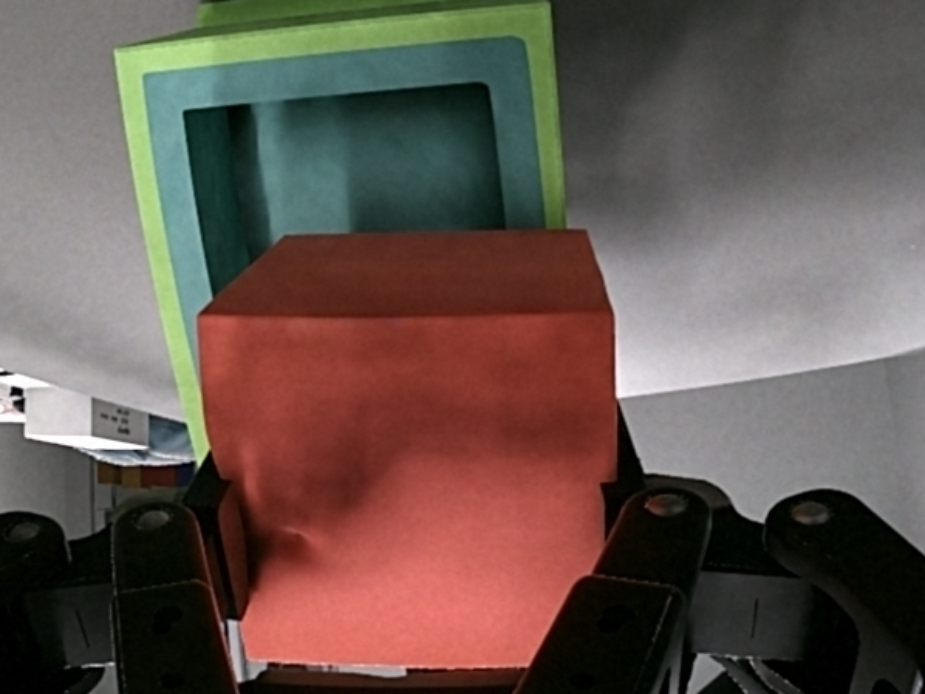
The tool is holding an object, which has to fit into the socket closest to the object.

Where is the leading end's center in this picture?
(442,383)
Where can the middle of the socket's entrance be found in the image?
(351,256)
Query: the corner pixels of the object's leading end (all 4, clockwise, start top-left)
(281,233), (591,225), (591,511), (311,516)
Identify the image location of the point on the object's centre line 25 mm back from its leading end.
(435,437)
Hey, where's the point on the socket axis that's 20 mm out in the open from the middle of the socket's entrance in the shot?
(335,292)
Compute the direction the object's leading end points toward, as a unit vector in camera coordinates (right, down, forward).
[-0.01, -0.12, 0.99]
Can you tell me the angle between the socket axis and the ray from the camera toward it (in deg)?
21
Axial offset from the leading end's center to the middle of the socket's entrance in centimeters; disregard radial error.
0.55 cm
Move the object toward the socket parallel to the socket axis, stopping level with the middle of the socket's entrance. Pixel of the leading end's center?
(443,371)
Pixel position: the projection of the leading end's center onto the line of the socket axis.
(347,265)
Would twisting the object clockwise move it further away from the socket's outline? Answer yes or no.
Yes
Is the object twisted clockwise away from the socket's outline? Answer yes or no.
Yes
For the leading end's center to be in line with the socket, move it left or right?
left
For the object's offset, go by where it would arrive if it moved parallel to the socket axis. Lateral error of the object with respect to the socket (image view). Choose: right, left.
Right
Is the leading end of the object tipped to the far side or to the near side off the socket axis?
far side
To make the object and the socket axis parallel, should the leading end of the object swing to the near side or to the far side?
near side
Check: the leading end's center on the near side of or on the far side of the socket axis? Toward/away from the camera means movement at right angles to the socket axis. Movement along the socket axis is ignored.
far side
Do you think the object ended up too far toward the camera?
No
